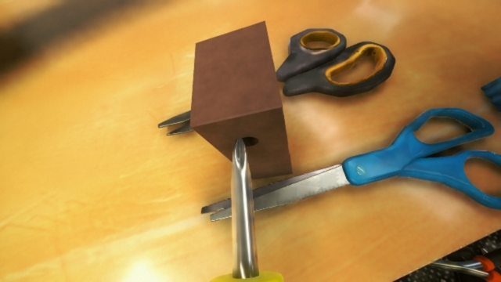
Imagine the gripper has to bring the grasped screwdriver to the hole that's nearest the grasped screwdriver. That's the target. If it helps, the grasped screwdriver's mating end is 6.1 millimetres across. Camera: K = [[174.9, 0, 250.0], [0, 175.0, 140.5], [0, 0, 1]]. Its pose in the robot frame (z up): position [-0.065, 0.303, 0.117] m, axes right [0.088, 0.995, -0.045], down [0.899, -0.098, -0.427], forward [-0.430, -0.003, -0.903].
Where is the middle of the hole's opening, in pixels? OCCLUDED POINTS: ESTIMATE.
(247, 141)
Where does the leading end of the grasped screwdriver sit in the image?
(239, 140)
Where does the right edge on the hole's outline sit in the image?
(258, 141)
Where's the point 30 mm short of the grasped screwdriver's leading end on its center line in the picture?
(243, 243)
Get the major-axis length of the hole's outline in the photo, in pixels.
22 px
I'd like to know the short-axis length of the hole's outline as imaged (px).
9 px
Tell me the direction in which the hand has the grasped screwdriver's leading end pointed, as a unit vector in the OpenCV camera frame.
[-0.07, -0.87, 0.49]
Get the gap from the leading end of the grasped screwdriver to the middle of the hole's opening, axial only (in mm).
0.9 mm
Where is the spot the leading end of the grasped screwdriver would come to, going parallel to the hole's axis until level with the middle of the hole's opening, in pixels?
(239, 137)
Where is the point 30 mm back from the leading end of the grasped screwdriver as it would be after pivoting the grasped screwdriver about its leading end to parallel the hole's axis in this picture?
(246, 242)
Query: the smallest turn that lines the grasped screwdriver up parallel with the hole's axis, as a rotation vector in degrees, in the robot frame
[0, 4, 1]
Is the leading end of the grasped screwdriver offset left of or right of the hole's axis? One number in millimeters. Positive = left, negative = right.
2.9
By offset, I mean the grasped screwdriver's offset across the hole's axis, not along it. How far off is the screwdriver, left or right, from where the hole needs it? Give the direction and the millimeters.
2.9 mm left
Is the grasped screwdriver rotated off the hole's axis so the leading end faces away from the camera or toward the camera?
away
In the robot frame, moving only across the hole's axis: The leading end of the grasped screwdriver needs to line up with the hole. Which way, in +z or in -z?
-z
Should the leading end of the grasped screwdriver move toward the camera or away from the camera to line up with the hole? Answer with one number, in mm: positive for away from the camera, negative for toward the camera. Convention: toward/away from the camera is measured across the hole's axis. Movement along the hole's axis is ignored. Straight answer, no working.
3.9
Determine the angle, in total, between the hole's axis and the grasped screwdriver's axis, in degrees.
4.3 degrees
